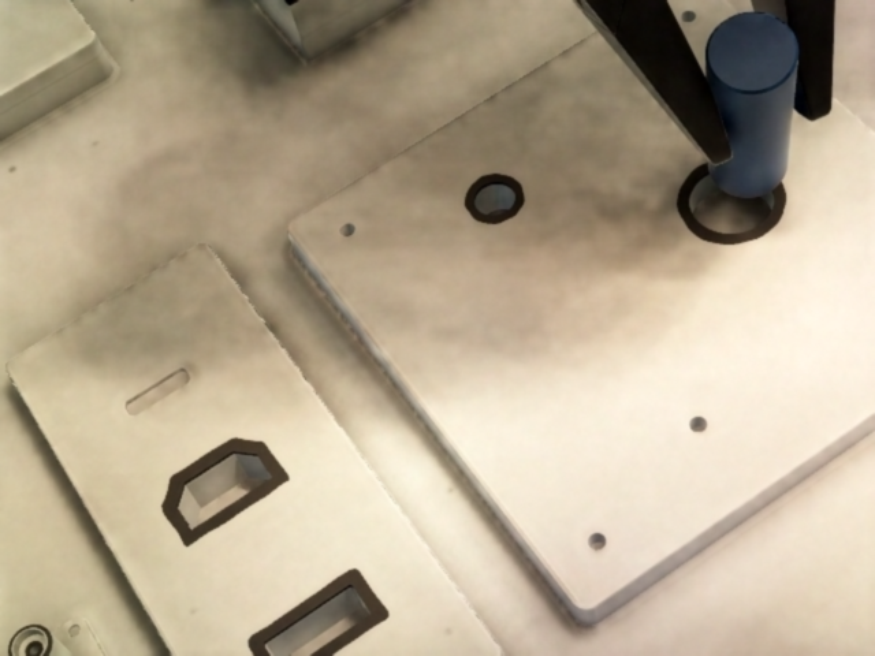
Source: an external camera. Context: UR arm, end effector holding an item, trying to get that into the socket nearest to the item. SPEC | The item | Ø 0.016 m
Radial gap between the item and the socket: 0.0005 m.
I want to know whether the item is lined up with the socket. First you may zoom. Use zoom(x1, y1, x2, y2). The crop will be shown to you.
zoom(555, 0, 875, 320)
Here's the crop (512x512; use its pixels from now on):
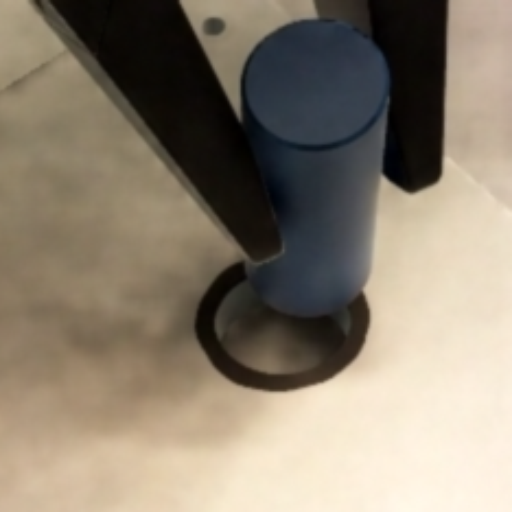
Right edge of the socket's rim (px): x=351, y=316
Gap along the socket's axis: 4 mm
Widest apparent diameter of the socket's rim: 135 px
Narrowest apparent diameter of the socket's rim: 108 px
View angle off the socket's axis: 36°
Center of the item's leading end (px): x=308, y=259

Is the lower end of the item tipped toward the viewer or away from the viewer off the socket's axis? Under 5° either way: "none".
Away

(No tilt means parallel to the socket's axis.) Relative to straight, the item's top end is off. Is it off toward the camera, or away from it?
toward

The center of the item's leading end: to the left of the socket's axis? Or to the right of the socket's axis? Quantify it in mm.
3 mm right

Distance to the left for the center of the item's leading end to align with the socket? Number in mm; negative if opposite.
3
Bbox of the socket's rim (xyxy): [215, 265, 350, 374]

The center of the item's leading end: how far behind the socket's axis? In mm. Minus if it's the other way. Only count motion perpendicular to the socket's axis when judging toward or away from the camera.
6
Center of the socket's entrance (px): x=282, y=319
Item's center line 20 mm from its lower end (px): x=310, y=194
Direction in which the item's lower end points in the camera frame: [0.17, 0.30, 0.94]
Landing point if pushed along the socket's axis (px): x=308, y=280
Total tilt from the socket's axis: 14°
